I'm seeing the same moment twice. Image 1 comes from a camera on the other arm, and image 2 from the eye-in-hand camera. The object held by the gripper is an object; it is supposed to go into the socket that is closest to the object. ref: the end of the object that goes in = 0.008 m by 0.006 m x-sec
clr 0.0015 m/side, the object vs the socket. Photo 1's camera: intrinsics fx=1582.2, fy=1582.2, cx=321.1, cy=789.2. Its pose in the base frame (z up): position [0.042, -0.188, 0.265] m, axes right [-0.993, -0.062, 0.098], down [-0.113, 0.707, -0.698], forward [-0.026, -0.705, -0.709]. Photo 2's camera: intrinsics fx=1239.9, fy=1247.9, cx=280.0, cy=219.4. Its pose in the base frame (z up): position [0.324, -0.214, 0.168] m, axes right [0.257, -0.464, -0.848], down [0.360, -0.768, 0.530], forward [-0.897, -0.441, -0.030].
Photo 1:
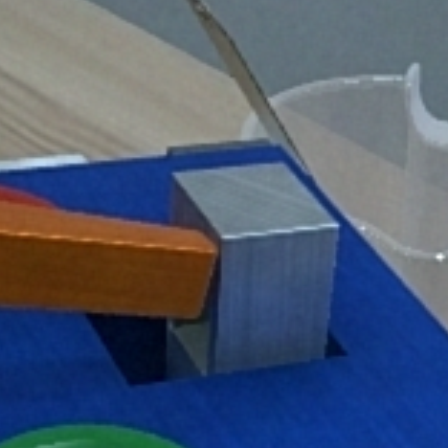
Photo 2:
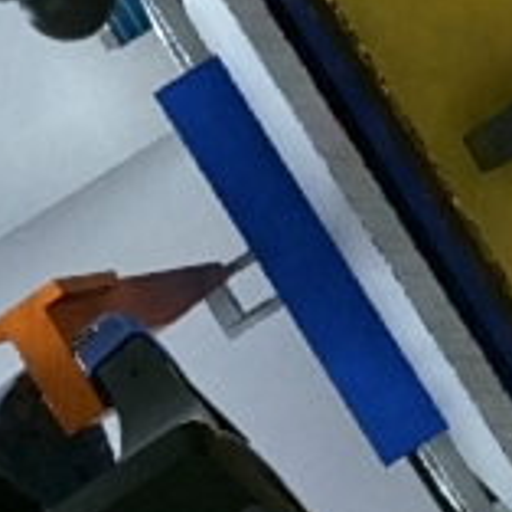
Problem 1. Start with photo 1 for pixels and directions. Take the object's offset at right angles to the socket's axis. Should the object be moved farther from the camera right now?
Yes
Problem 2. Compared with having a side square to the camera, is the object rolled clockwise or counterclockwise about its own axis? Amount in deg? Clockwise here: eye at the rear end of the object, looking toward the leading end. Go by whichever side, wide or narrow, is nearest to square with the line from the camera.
24° clockwise
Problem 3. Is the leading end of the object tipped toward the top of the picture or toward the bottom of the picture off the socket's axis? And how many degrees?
9° down
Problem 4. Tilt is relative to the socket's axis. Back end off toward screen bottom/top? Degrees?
Toward screen top, 9°
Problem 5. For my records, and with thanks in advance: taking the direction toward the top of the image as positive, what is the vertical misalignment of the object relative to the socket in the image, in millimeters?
+2.9 mm
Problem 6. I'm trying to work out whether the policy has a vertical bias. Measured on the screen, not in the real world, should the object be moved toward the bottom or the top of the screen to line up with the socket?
Bottom
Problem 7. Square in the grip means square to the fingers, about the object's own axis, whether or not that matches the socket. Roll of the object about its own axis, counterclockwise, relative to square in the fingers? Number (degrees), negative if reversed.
-1
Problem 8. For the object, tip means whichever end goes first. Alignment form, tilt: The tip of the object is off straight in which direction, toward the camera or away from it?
The tip is off straight by 12° away from the camera.
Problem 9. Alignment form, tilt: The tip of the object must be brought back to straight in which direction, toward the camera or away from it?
The tip must be brought back 12° toward the camera.
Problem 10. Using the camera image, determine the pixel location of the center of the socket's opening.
(193, 303)
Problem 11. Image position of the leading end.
(202, 275)
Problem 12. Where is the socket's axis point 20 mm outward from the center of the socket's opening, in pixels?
(24, 325)
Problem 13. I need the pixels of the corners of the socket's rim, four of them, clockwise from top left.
(180, 237), (210, 278), (206, 369), (177, 327)
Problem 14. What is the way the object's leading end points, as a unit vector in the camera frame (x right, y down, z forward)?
[0.82, -0.11, 0.56]
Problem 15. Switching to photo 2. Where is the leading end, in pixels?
(213, 278)
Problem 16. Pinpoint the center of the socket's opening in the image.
(253, 286)
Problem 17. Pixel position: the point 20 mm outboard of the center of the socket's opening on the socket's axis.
(253, 288)
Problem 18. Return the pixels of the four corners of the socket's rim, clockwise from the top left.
(222, 281), (262, 256), (284, 291), (244, 316)
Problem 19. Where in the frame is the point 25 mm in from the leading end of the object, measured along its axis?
(180, 285)
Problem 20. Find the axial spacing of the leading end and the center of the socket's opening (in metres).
0.0018
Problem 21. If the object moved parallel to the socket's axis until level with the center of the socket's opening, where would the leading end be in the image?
(213, 278)
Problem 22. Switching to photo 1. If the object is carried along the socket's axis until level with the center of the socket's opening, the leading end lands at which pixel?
(217, 273)
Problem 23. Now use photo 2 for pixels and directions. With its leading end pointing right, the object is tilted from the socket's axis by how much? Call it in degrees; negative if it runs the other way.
15
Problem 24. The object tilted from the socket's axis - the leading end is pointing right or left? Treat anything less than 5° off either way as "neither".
Right
